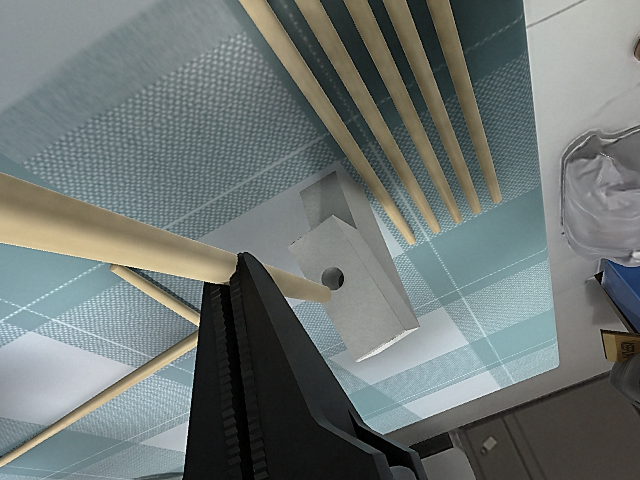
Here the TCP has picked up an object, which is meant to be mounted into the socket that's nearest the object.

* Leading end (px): (324, 294)
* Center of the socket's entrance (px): (332, 278)
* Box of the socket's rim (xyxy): [321, 266, 344, 290]
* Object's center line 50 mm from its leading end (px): (207, 263)
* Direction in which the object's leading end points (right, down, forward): [0.34, 0.19, 0.92]
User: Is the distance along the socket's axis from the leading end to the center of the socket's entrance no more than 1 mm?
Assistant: No
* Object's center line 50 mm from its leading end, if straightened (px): (213, 285)
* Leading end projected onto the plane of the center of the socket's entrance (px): (343, 296)
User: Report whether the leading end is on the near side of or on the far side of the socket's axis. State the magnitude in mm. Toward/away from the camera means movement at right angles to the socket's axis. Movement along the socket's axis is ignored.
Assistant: Near side, 4 mm
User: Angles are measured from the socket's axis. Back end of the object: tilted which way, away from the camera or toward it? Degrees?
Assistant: Away from the camera, 2°
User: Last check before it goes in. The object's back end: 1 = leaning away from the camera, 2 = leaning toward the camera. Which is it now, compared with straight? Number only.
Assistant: 1
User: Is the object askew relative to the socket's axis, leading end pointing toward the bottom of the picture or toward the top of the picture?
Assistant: Down
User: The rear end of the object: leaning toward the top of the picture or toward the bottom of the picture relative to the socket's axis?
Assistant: Up
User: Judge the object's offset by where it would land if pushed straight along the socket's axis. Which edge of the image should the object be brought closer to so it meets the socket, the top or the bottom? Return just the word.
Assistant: top
